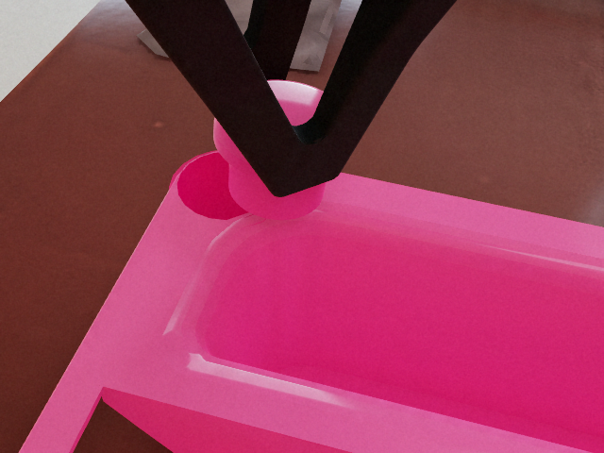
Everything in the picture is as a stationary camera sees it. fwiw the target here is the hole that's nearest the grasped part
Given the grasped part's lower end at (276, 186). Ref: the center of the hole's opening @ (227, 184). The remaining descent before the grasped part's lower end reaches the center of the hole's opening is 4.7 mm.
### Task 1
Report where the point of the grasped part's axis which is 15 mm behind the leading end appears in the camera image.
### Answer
(282, 134)
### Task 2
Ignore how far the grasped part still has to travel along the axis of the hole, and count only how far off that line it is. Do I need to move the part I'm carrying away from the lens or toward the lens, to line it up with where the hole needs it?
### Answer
I need to move it away from the lens.
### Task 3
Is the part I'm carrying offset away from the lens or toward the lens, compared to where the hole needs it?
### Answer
It's offset toward the lens.
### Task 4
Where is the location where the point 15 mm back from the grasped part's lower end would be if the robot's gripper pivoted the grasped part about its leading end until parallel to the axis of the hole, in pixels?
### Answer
(278, 135)
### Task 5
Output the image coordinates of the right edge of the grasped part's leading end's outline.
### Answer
(323, 189)
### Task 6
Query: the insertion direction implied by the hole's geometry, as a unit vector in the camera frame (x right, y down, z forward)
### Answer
[-0.05, 0.69, 0.73]
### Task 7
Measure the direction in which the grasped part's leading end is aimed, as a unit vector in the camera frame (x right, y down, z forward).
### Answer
[-0.12, 0.71, 0.69]
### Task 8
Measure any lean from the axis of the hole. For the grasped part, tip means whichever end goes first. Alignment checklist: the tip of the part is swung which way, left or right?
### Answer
left
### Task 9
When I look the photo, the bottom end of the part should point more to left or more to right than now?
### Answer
right
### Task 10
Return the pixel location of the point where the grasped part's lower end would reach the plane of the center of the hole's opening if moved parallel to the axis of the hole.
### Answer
(276, 201)
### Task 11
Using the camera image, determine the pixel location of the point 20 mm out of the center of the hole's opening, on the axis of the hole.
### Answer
(225, 117)
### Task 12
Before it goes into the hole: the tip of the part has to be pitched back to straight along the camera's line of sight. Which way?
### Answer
Away from the lens
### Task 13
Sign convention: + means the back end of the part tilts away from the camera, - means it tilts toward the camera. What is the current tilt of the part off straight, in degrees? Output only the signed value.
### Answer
+2
